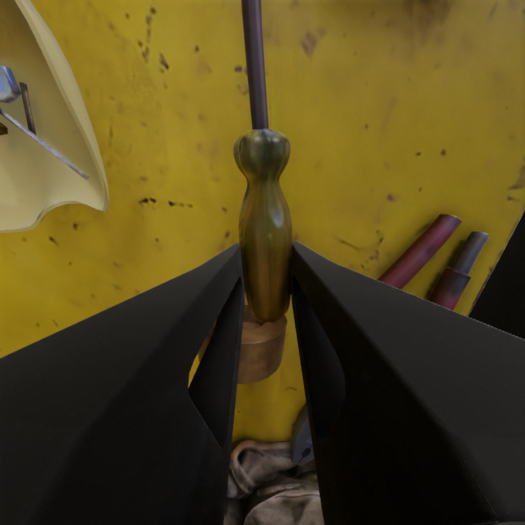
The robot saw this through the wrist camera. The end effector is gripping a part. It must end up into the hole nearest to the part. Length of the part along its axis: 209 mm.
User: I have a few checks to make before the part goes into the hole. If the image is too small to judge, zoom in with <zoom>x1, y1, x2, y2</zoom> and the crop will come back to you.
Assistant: <zoom>190, 170, 430, 410</zoom>
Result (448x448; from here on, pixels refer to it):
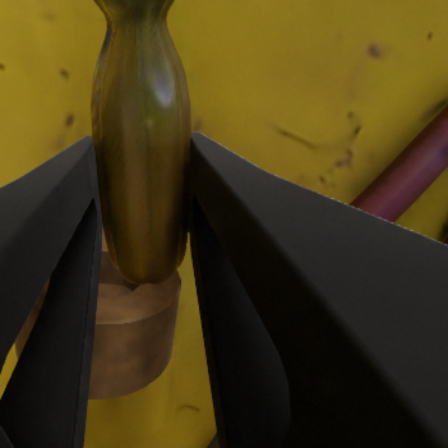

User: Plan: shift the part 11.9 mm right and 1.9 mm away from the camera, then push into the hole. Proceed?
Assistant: No. That move goes the wrong way. Tilt the part's back end 9 deg right and 10 deg away from the camera, pivoting on its leading end. Move the part 11.9 mm left and 1.9 mm away from the camera. Then push it straight in.
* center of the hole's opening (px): (100, 270)
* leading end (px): (148, 270)
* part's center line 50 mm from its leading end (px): (134, 61)
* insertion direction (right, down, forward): [-0.09, 0.96, 0.28]
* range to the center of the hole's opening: 10.3 cm
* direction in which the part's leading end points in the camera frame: [0.07, 0.90, 0.44]
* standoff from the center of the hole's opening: 2.3 mm
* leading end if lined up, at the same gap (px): (101, 262)
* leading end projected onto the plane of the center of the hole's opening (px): (147, 278)
